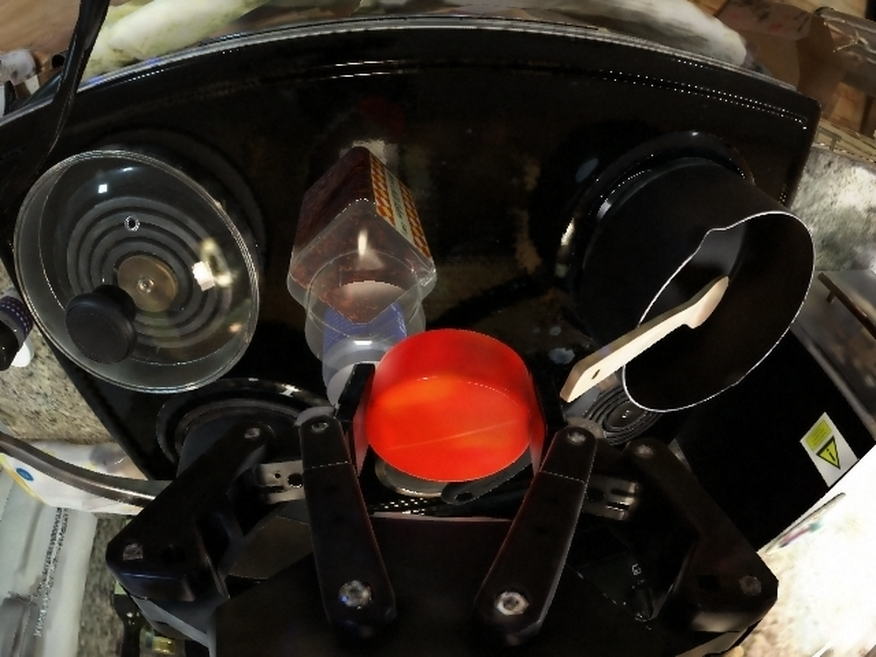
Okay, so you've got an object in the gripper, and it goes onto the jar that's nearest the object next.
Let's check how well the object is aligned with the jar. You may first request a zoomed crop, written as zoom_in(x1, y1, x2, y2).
zoom_in(230, 190, 590, 550)
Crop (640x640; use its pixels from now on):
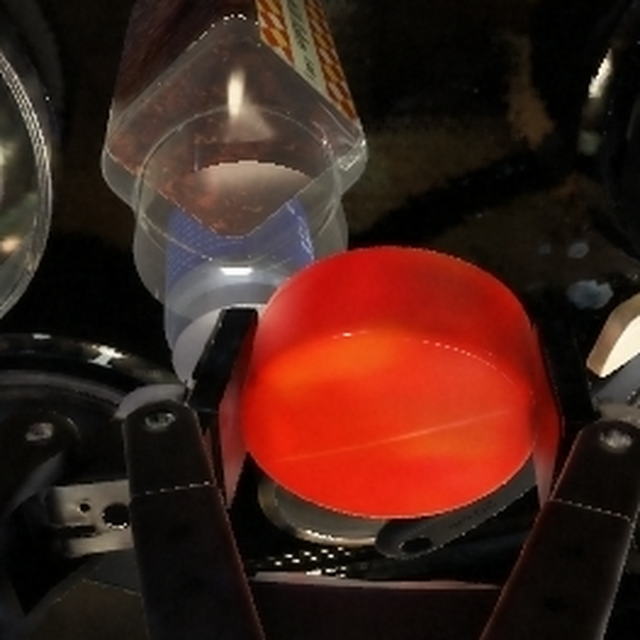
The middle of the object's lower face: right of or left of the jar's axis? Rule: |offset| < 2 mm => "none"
right
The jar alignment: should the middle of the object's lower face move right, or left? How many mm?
28.4 mm left
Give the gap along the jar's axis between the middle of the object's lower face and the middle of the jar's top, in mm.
36.6
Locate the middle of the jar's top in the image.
(241, 251)
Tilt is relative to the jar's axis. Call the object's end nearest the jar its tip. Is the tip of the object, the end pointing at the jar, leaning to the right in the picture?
Yes
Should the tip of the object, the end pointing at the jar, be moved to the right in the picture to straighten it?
No
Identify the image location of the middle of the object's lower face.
(394, 353)
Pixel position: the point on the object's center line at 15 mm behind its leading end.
(391, 409)
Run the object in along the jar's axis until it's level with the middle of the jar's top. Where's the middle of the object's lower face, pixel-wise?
(362, 238)
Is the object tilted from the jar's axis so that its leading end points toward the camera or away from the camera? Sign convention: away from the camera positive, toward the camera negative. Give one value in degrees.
6
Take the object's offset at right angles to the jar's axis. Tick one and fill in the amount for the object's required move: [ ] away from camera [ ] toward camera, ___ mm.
Toward camera, 2.8 mm
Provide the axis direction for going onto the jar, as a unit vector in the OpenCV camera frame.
[-0.18, -0.64, 0.74]
